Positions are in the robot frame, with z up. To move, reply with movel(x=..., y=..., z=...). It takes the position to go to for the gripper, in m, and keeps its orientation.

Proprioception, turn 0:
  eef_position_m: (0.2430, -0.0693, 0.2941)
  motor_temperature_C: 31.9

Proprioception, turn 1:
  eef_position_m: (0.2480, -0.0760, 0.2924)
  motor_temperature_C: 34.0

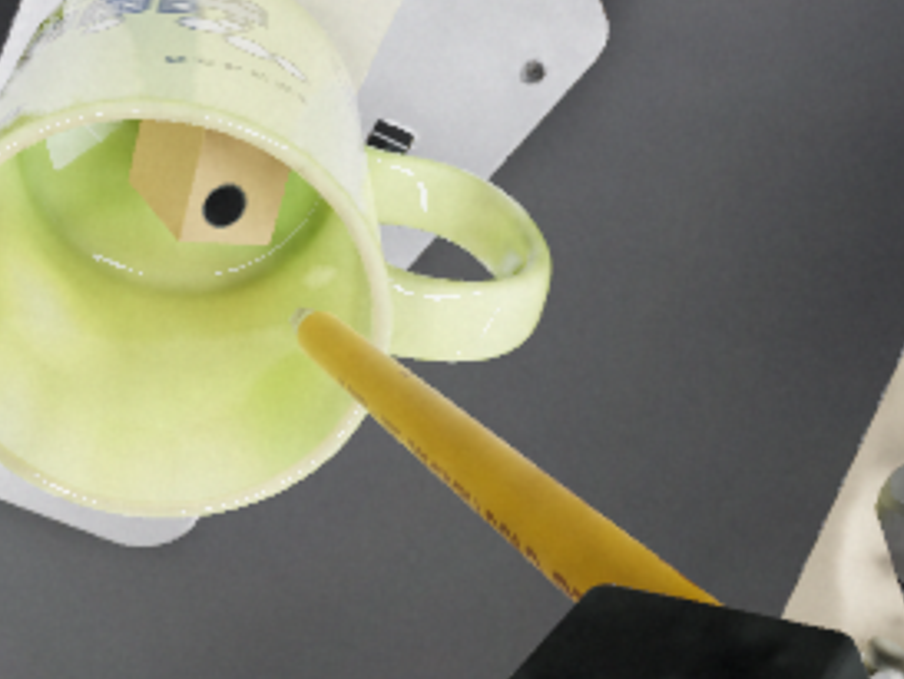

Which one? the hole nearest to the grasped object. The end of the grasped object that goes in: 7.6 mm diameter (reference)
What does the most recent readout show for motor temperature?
34.0 C
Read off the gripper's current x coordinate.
0.2480
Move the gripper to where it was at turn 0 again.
movel(x=0.2430, y=-0.0693, z=0.2941)
